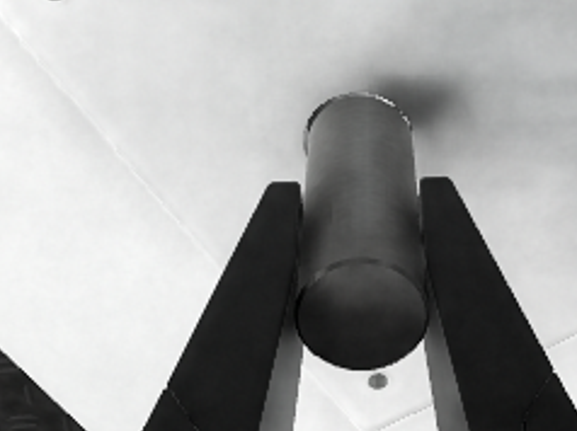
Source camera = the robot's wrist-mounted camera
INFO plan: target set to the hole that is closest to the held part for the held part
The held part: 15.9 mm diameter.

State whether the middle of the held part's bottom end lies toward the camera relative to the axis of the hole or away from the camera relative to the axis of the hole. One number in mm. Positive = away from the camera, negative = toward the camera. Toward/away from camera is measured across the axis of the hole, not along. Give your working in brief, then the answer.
Leading end at (360, 142), hole at (358, 140)
Gap along the axis ≈ 6.6 mm
Pushed straight in, it lands at (359, 121)
Its miss has a component of 19.4 px toward the camera
Scale that way ≈ 5.46 px/mm
Offset = 19.4 / 5.46 = 3.6 mm
=> -3.6
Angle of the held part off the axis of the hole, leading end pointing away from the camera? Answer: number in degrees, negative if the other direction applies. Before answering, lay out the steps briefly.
If it were straight, the held part would be seen about 30° from end-on
It's seen about 25° from end-on
Its tail end leans 30 - 25 = 5° toward the camera, so its leading end points away from the camera
=> 5
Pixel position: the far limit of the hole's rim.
(359, 186)
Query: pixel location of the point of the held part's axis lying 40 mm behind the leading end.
(361, 277)
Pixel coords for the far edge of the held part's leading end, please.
(362, 188)
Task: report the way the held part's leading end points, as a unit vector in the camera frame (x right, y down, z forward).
[-0.08, -0.45, 0.89]
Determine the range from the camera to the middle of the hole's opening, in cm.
19.2 cm
